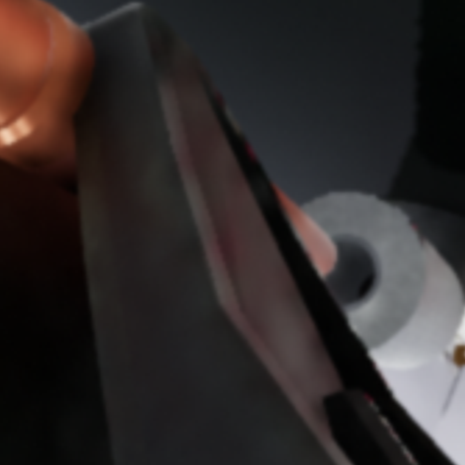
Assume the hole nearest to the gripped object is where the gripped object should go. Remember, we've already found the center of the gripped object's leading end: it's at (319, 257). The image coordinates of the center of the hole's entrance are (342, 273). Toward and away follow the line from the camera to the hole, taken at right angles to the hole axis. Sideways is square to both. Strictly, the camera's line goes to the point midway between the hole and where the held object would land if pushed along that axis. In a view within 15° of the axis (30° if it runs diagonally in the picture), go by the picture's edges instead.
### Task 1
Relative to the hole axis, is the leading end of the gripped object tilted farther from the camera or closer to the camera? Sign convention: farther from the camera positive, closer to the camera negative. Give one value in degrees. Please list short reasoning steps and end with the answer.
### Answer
If it were straight, the gripped object would be seen about 18° from end-on
It's seen about 19° from end-on
Its tail end leans 19 - 18 = 1° farther from the camera, so its leading end points closer to the camera
=> -1
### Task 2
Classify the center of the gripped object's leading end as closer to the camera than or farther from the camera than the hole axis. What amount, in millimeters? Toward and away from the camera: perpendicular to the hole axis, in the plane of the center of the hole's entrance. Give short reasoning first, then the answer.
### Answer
Leading end at (319, 257), hole at (342, 273)
Gap along the axis ≈ 20.2 mm
Pushed straight in, it lands at (350, 276)
Its miss has a component of 8.8 px closer to the camera
Scale that way ≈ 5.56 px/mm
Offset = 8.8 / 5.56 = 1.6 mm
=> Closer, 1.6 mm
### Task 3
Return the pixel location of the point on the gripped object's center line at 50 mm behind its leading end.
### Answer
(169, 170)
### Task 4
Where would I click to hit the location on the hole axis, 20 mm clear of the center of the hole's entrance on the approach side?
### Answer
(310, 253)
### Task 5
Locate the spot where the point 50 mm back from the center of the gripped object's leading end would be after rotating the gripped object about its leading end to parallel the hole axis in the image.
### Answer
(177, 172)
